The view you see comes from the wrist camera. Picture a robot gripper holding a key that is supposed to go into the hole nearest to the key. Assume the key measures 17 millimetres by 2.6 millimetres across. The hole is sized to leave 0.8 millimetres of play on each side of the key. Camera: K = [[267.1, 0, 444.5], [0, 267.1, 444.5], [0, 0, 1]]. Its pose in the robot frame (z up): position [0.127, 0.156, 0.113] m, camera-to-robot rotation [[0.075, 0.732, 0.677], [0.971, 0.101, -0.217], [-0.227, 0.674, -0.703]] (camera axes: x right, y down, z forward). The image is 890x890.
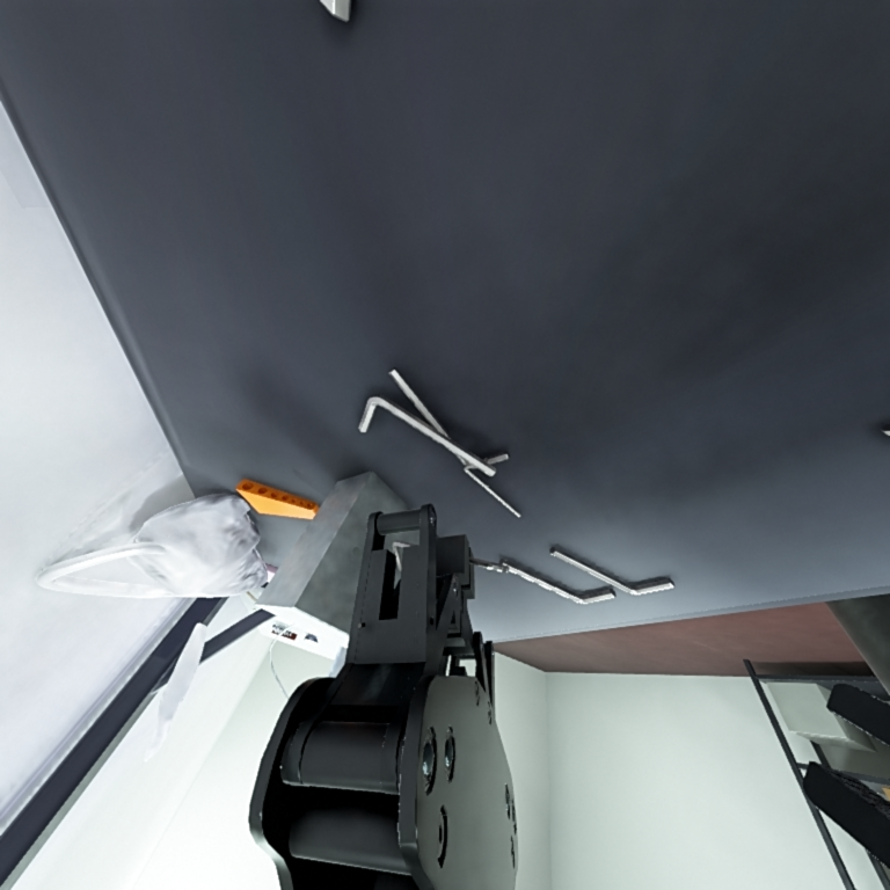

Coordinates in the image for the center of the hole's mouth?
(365, 558)

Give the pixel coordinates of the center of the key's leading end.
(395, 555)

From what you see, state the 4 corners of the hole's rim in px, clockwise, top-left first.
(355, 545), (378, 562), (375, 570), (351, 553)

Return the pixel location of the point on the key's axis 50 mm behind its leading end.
(496, 582)

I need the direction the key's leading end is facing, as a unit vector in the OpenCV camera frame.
[-0.87, -0.01, 0.49]

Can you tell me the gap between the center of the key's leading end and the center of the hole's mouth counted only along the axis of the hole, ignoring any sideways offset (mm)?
25.5 mm

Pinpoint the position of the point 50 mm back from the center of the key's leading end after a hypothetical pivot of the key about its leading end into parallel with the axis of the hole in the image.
(489, 548)

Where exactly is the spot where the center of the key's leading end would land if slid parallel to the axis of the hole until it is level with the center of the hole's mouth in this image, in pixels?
(361, 557)

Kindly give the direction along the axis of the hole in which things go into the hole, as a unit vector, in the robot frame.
[0.48, -0.88, 0.00]

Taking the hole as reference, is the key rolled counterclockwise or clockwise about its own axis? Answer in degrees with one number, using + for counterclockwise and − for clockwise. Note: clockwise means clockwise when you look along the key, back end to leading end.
-23

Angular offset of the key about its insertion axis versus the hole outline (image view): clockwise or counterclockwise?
clockwise

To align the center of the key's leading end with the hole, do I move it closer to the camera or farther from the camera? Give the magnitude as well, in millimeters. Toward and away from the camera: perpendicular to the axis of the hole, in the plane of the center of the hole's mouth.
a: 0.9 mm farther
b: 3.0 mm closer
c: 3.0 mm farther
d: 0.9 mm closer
c

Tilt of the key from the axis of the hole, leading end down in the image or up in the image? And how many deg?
up, 14°

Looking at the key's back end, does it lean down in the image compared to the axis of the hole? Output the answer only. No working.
yes

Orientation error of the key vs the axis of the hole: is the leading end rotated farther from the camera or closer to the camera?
closer

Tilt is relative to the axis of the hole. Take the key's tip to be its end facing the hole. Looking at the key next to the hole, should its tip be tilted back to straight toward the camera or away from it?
Its tip should be tilted back away from the camera.

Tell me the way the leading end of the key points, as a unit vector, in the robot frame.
[0.26, -0.95, -0.15]

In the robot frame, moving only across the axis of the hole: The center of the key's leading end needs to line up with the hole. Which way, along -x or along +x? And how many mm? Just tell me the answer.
+x, 2.4 mm

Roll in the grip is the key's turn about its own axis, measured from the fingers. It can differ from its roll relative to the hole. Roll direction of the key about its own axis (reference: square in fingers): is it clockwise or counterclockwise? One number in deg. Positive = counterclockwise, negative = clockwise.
-16

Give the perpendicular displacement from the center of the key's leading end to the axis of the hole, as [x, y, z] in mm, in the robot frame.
[2.4, 1.3, -1.3]
